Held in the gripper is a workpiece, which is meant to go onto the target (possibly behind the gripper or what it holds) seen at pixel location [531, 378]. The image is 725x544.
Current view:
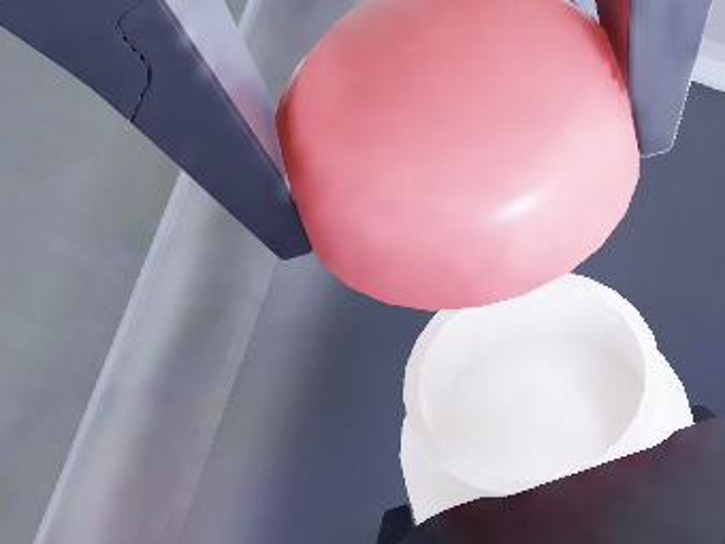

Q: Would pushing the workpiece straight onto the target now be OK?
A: No. Tilt the workpiece's rear end 5° towards the camera, pivoting on its leading end. Move the workpiece 2 mm right and 8 mm towards the camera. Then guide it straight on.
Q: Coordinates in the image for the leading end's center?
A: [466, 172]
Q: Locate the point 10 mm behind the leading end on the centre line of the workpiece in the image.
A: [451, 116]
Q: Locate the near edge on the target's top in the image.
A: [559, 492]
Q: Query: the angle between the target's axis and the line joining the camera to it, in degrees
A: 32
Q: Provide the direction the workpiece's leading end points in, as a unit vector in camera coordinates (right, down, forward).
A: [0.18, 0.69, 0.71]
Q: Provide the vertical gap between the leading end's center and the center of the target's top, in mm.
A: 37
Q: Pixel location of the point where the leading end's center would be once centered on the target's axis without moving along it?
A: [492, 218]
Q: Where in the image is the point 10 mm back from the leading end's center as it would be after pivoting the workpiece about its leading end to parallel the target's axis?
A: [454, 122]
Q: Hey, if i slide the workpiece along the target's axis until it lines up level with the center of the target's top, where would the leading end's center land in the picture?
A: [507, 334]
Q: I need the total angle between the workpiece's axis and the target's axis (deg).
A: 6
